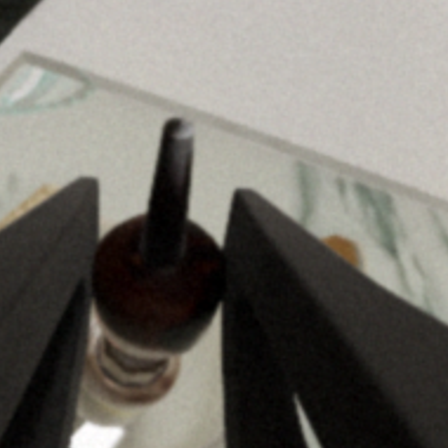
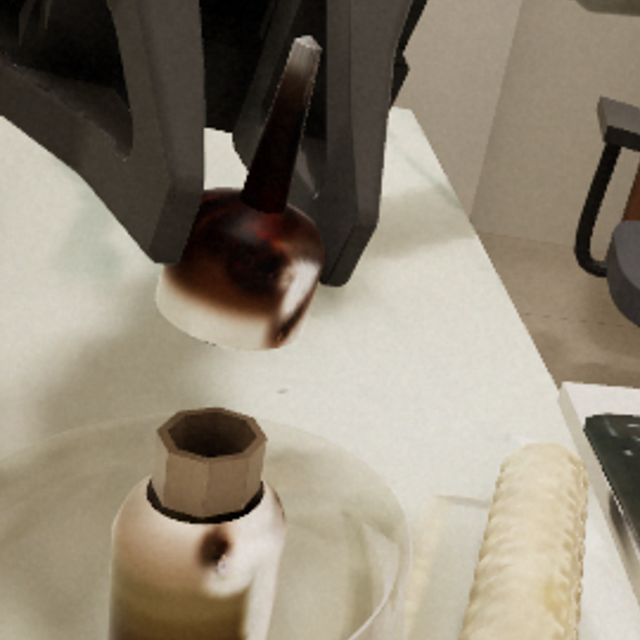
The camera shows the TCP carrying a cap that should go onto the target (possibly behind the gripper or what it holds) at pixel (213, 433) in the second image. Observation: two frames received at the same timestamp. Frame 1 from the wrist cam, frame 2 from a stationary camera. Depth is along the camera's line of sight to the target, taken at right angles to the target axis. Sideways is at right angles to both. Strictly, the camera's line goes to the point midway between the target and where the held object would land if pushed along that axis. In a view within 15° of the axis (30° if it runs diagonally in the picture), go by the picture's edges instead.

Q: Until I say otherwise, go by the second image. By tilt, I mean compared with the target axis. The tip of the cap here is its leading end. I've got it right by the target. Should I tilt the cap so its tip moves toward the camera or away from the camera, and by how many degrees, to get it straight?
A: Tip toward the camera, 3°
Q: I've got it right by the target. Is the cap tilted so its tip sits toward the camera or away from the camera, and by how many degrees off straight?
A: Tip away from the camera, 3°
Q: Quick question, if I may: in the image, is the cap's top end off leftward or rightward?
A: It is off 7° rightward.
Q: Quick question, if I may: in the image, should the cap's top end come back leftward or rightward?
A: It should come back 7° leftward.
